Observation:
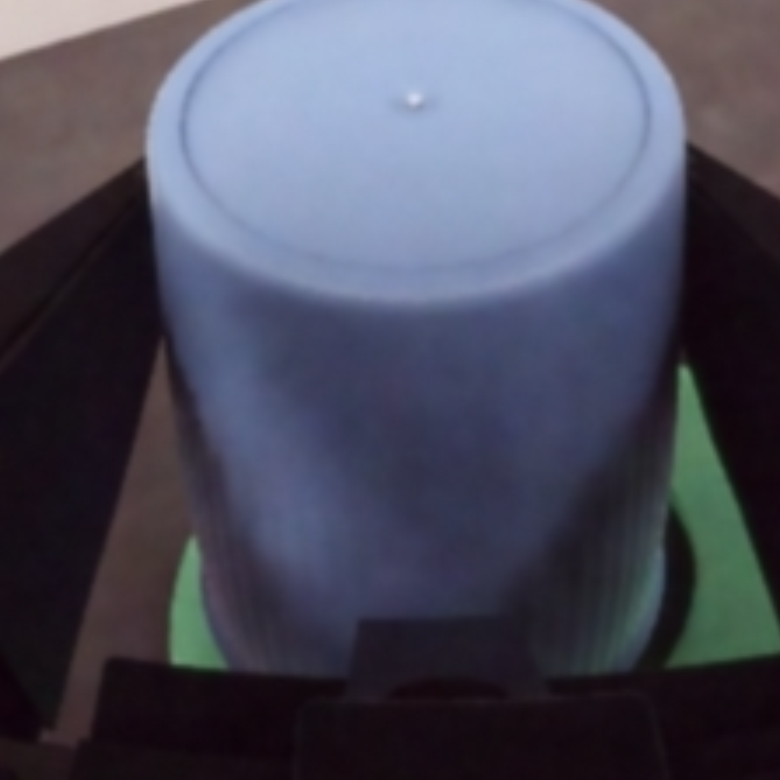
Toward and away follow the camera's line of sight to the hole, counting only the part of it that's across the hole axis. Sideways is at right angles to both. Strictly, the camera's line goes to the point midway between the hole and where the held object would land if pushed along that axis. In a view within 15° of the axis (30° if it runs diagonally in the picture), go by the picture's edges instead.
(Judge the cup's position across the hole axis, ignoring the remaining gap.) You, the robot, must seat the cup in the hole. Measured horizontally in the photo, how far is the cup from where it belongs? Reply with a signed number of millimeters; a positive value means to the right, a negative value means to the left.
-6.2 mm
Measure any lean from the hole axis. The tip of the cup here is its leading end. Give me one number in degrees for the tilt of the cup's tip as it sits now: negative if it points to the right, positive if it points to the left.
+11°
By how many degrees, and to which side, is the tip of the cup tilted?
11° to the left
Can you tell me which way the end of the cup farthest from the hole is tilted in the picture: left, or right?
Right
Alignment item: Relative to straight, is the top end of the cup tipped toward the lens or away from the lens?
The top end is tipped 6° toward the lens.
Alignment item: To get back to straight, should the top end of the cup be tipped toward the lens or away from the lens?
The top end should be tipped 6° away from the lens.
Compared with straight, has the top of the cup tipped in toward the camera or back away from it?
It has tipped 6 degrees in toward the camera.
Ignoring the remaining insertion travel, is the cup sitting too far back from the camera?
No.
